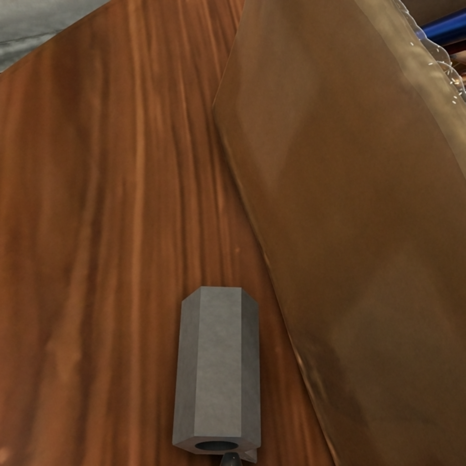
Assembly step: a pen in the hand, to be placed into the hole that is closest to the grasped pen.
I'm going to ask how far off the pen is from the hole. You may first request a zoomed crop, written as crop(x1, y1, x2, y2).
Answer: crop(170, 336, 300, 466)
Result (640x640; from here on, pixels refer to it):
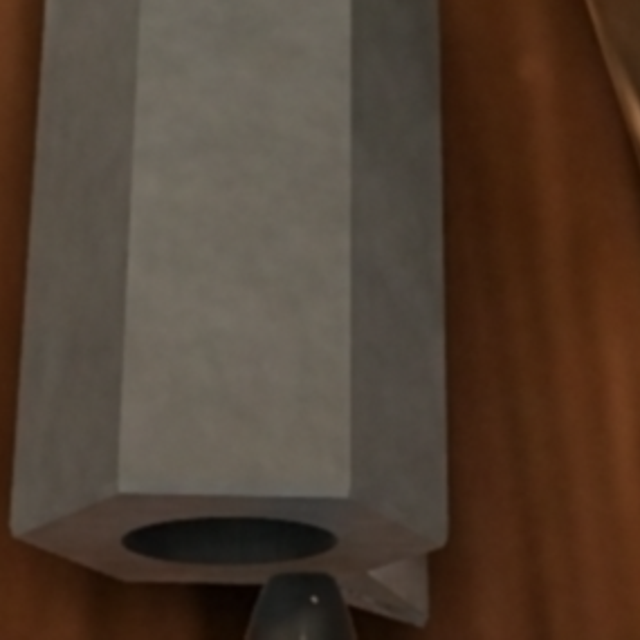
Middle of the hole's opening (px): [229, 541]
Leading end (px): [301, 571]
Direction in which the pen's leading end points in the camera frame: [0.01, -0.94, 0.35]
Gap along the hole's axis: 1 mm
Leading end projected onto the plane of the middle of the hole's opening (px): [302, 549]
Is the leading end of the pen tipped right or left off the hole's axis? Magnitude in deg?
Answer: Left, 0.1 degrees
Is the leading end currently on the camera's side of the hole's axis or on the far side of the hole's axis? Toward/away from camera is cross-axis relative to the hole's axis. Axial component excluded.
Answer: Far side
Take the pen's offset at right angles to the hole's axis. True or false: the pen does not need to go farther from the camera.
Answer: True
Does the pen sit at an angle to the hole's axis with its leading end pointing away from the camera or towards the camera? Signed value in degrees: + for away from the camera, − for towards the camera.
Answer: -13.7
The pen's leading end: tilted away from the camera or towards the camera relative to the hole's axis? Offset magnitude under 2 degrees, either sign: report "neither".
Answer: Towards
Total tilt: 13.7 degrees
